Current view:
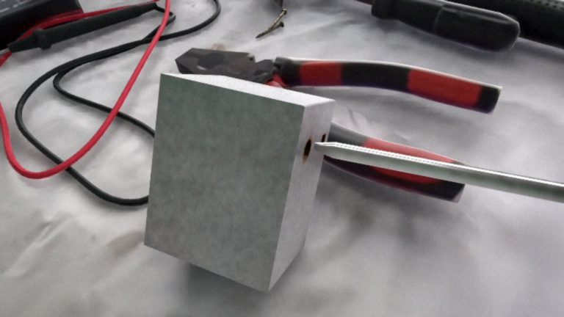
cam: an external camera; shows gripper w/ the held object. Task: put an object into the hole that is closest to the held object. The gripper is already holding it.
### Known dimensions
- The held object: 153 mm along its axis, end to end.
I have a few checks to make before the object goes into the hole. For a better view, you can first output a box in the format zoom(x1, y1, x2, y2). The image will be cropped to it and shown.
zoom(270, 70, 410, 210)
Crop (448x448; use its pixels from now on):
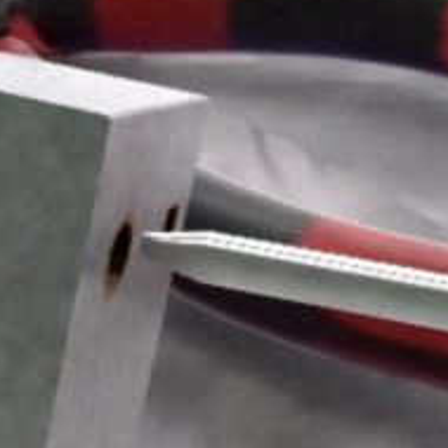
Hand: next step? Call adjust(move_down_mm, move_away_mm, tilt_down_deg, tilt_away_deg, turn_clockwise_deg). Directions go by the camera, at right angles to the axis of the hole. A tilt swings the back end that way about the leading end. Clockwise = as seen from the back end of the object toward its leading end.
adjust(1.7, 2.5, 4, 3, 0)
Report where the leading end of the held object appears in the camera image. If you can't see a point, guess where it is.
[143, 244]
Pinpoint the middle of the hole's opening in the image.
[119, 256]
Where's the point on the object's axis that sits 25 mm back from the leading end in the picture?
[410, 295]
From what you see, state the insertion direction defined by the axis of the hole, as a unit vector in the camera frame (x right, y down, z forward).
[-0.92, -0.25, 0.30]
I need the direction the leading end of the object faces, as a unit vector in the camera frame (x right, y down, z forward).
[-0.92, -0.19, 0.35]
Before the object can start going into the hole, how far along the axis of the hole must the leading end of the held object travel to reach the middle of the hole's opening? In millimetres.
3 mm
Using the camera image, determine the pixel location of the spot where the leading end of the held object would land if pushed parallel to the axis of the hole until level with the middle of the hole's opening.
[117, 238]
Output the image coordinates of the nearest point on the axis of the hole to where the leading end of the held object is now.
[145, 262]
